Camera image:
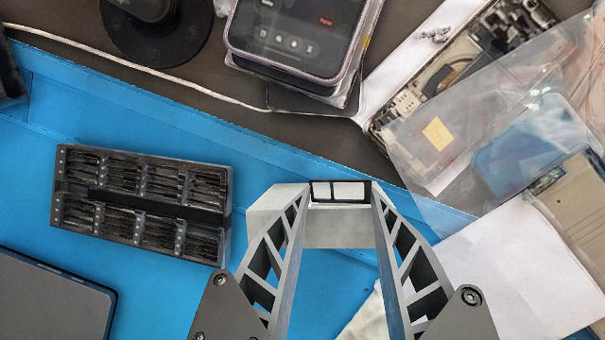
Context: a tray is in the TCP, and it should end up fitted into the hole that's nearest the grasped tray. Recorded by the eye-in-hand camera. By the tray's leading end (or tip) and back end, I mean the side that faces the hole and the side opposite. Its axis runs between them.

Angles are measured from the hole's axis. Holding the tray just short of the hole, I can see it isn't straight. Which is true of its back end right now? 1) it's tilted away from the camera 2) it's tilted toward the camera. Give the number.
2
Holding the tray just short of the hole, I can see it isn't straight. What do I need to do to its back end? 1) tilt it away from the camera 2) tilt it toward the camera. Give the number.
1
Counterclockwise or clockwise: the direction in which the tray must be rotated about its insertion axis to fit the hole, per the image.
counterclockwise
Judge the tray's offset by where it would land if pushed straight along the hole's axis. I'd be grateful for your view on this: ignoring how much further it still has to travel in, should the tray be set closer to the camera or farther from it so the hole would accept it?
farther
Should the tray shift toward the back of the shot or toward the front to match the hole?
Toward the back
